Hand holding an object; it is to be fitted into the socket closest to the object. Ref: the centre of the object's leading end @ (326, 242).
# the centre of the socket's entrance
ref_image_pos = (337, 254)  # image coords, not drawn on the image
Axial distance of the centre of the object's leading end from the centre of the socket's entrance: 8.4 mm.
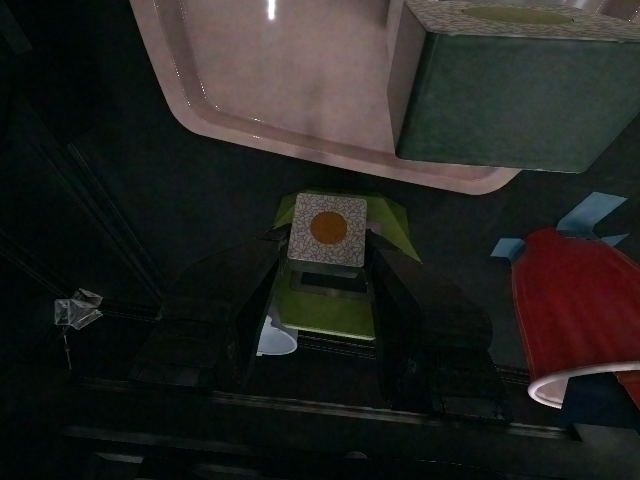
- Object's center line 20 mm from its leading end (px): (328, 228)
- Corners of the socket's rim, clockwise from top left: (309, 220), (374, 227), (369, 293), (297, 283)
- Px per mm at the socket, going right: 1.7
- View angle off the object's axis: 22.2°
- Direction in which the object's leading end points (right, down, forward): [-0.03, 0.38, 0.92]
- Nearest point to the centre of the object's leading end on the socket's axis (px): (337, 249)
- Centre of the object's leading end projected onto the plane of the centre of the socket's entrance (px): (326, 248)
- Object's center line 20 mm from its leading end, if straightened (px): (326, 227)
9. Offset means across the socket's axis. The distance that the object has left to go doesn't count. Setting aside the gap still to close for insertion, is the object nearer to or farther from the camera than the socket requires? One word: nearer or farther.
farther
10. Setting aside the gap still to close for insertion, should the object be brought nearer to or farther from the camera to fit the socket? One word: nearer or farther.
nearer
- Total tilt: 3.6°
